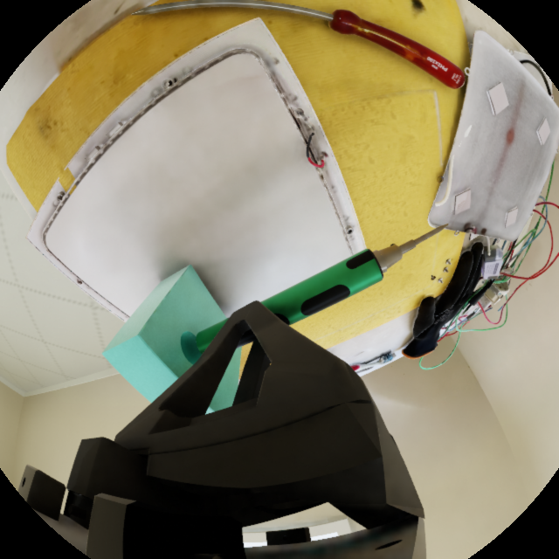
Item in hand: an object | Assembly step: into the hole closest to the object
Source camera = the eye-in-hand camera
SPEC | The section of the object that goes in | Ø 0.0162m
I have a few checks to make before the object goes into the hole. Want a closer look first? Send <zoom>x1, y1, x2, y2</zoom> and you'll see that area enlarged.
<zoom>180, 260, 340, 420</zoom>
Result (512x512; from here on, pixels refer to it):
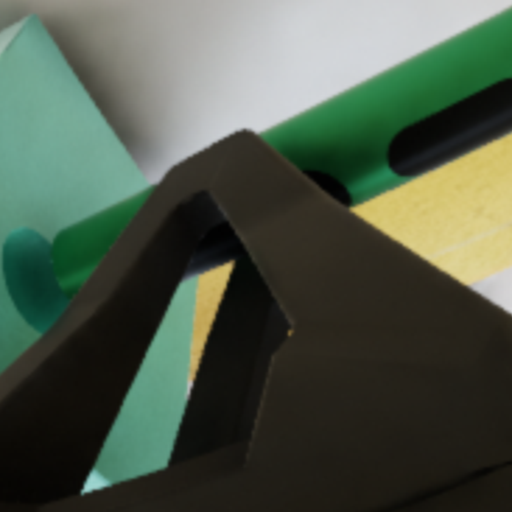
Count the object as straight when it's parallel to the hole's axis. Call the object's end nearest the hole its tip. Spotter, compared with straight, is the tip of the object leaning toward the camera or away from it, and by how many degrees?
Away from the camera, 6°
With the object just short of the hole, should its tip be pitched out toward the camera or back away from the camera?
Out toward the camera
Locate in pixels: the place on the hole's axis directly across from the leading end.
[61, 273]
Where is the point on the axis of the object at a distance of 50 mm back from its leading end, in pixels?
[339, 154]
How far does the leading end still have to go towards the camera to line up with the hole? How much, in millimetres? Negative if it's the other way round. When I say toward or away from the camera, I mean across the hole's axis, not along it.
6
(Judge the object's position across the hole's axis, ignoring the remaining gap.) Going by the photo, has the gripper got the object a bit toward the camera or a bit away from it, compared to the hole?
A bit away from the camera, 6 mm.
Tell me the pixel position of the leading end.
[80, 272]
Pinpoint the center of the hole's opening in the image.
[40, 282]
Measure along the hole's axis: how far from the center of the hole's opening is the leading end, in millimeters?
5 mm
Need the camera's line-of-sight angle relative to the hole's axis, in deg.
56 degrees
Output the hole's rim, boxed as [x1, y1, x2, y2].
[2, 227, 75, 337]
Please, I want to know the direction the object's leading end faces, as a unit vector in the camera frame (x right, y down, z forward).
[-0.87, 0.45, 0.22]
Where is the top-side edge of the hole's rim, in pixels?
[18, 227]
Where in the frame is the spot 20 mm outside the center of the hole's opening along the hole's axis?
[138, 241]
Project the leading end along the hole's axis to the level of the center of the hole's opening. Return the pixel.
[59, 280]
